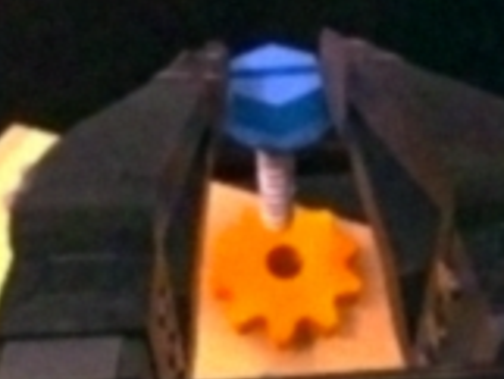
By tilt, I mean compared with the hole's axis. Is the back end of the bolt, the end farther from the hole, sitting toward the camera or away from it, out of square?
Away from it
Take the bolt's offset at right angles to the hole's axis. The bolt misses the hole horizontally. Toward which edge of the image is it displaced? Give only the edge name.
left
